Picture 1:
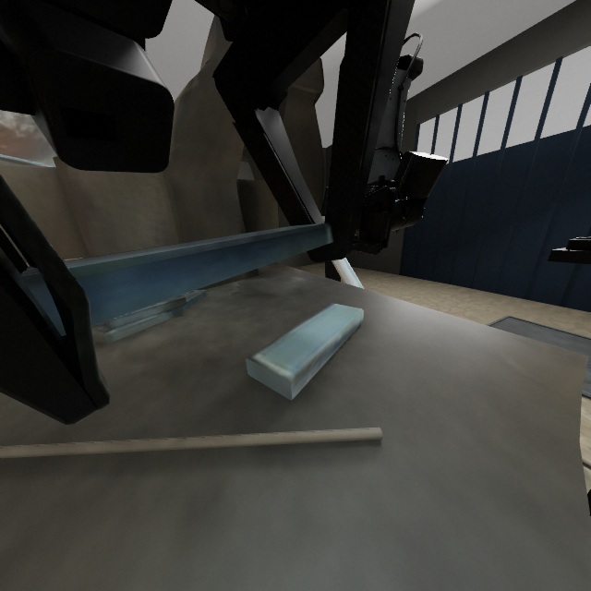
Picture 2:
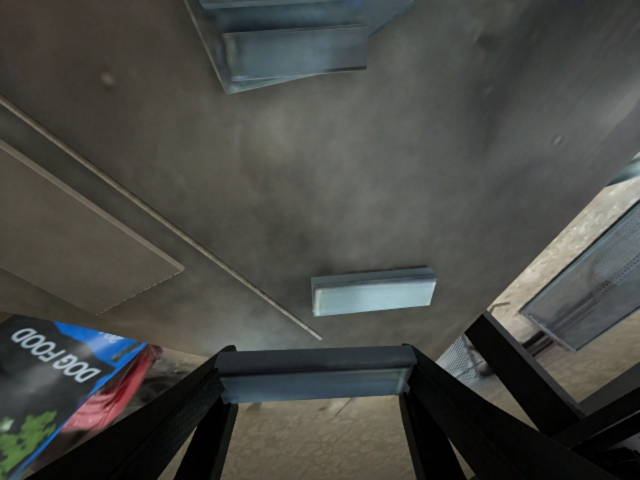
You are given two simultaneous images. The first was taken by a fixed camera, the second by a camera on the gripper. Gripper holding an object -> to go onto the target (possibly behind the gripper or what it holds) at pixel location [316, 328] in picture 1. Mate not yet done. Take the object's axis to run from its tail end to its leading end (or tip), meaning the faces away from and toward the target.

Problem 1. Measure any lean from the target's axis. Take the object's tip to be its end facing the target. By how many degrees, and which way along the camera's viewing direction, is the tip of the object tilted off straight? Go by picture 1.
3° away from the camera
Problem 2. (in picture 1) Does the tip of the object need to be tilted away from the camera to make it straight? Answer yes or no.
no
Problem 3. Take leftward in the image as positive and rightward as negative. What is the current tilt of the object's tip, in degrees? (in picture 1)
-3°
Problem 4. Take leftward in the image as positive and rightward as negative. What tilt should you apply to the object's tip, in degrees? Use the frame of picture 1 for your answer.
3°
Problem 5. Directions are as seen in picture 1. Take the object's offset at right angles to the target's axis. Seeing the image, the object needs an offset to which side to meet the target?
The right
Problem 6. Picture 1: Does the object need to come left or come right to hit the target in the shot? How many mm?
Right, 21.6 mm
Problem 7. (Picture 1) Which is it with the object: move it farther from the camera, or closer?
Move it farther from the camera, 22.7 mm.
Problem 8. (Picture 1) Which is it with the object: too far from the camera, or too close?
Too close to the camera, 22.7 mm.
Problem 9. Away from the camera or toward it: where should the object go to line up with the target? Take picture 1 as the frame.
Away from it
